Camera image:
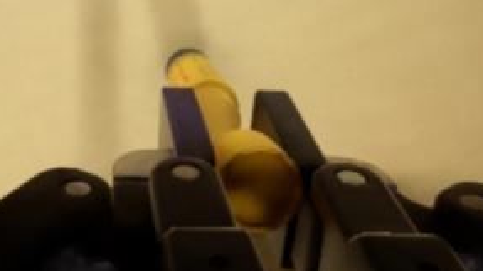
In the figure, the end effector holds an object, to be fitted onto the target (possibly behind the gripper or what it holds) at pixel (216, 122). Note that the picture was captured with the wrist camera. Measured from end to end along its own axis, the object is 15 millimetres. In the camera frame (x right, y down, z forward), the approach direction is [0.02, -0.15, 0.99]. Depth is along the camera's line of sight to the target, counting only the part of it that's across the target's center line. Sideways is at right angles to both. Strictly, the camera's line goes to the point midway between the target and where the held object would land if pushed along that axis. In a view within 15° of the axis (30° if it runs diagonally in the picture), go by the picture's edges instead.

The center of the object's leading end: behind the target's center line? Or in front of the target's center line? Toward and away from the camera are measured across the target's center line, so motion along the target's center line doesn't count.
Behind

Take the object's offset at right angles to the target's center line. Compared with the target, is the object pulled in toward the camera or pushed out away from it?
Pushed out

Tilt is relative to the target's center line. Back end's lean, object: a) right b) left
a

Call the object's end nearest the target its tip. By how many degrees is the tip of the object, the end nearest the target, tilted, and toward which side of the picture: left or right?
3° to the left

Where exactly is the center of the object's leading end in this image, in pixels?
(242, 167)

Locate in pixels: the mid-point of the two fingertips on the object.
(219, 128)

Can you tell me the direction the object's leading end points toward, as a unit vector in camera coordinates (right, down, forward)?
[-0.01, -0.09, 1.00]

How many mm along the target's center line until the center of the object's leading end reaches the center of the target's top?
28.7 mm

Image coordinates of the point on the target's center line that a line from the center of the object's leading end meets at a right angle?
(236, 159)

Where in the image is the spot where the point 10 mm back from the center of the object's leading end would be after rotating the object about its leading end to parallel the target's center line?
(252, 185)

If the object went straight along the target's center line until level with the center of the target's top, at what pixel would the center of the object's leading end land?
(221, 129)
